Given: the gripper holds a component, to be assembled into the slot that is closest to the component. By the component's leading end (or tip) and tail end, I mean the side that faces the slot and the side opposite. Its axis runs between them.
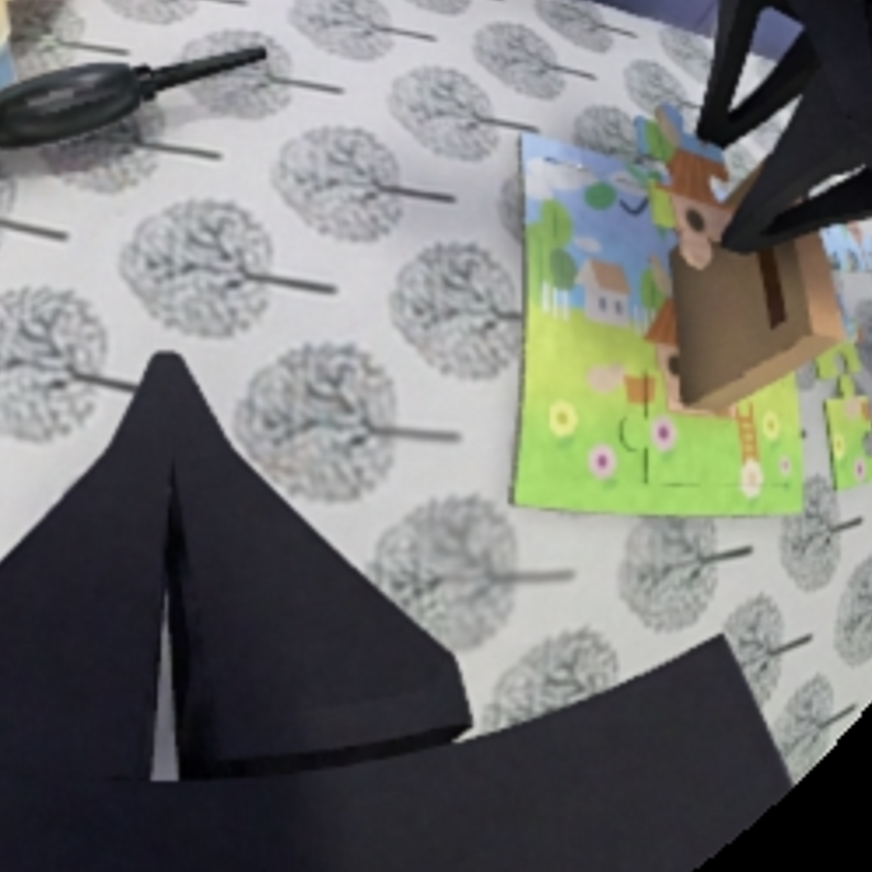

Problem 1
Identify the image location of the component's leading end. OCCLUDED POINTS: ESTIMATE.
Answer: [731, 194]
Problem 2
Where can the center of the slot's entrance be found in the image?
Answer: [766, 259]
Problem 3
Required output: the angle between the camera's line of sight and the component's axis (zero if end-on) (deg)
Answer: 49°
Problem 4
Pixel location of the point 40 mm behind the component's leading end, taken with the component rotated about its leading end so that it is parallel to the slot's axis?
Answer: [648, 167]
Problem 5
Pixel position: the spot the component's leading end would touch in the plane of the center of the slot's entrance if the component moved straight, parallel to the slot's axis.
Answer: [750, 201]
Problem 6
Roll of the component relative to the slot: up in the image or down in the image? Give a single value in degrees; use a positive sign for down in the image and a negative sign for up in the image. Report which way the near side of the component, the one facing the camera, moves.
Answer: 1
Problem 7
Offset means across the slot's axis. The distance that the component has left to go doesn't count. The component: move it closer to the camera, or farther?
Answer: Closer
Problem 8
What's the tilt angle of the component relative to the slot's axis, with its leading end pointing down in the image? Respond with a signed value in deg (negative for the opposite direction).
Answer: 1
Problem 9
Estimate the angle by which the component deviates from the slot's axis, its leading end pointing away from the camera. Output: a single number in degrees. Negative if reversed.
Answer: 0
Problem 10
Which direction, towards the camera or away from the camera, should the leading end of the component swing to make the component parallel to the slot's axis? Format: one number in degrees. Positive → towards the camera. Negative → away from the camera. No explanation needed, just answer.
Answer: 0
